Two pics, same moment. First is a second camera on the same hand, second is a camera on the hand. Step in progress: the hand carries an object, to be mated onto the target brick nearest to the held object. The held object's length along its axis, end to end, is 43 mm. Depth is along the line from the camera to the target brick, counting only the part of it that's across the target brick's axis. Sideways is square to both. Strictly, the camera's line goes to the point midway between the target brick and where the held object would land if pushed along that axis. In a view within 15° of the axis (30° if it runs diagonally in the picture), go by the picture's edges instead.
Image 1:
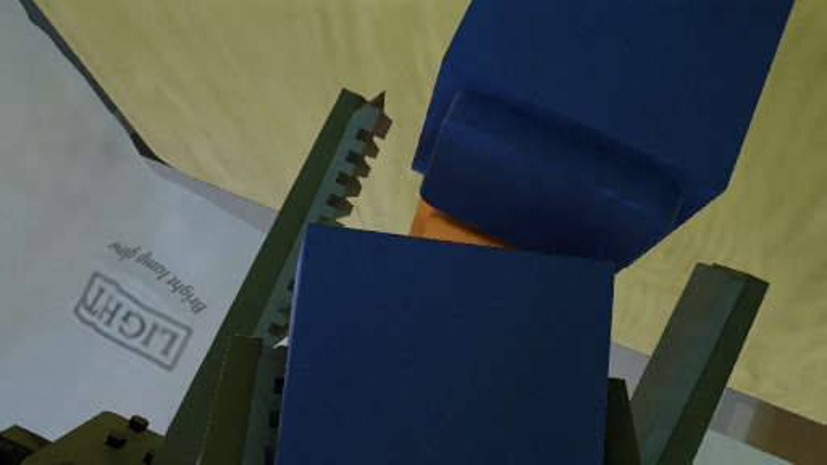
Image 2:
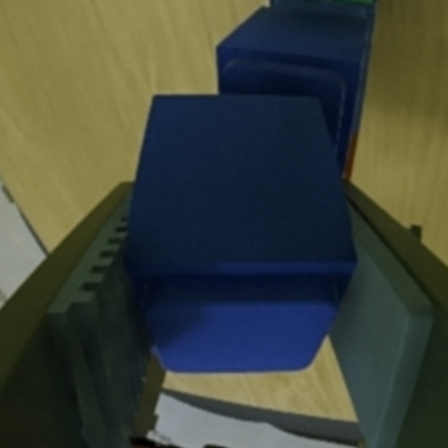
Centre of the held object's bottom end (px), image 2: (233, 155)
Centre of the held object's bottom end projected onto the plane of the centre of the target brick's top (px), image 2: (246, 133)
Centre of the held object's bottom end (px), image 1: (437, 263)
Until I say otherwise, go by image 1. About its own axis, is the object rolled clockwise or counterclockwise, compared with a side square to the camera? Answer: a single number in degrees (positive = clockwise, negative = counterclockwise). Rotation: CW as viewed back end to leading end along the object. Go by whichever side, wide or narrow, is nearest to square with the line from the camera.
9
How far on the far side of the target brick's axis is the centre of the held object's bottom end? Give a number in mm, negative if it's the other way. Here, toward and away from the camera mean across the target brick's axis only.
2.9
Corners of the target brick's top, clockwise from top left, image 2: (218, 64), (346, 81), (331, 184), (223, 164)
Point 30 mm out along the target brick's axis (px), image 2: (237, 211)
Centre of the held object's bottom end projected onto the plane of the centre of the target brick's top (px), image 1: (469, 194)
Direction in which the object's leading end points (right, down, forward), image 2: [-0.05, -0.82, 0.58]
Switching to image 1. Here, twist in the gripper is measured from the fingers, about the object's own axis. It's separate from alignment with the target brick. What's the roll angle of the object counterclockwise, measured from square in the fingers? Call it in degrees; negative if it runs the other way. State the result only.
-1
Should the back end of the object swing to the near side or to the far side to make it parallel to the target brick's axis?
Near side
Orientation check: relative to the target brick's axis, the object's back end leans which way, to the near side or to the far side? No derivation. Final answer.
Far side
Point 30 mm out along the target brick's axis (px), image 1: (427, 451)
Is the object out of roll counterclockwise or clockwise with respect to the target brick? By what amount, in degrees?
Clockwise, 4°
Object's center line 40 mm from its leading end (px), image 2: (238, 326)
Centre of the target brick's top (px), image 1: (531, 212)
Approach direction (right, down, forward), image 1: [0.41, -0.86, 0.31]
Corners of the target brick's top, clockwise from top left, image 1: (441, 116), (681, 227), (602, 288), (413, 200)
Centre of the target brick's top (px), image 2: (278, 126)
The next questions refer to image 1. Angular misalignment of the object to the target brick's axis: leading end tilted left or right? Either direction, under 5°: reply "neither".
Left
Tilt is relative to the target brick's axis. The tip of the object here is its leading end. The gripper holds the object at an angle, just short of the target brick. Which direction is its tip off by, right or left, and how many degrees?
Left, 18 degrees
